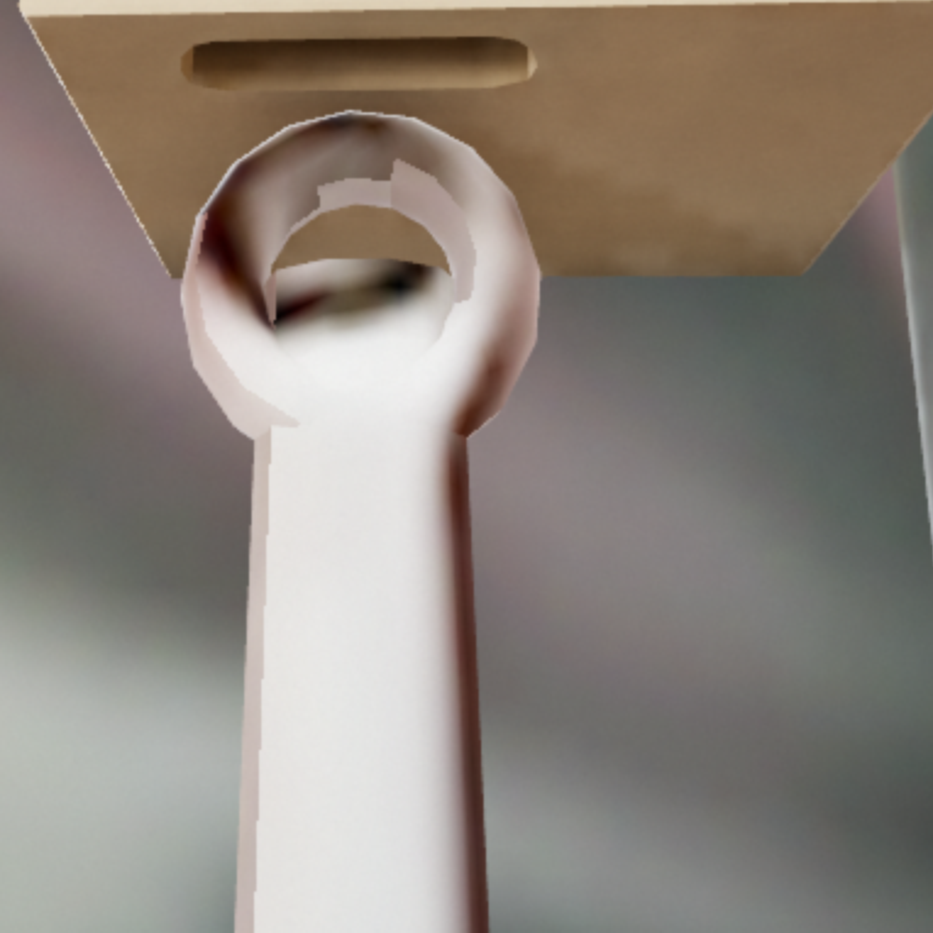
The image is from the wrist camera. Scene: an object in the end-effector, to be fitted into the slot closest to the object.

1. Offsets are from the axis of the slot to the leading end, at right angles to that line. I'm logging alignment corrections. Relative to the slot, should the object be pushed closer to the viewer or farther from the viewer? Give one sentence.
It should be pushed closer to the viewer.
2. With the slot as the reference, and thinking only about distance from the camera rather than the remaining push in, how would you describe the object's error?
Further from the camera than the target
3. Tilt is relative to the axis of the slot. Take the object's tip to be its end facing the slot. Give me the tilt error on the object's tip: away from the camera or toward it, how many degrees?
Away from the camera, 10.1°
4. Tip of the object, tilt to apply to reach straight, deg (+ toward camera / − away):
10.1°
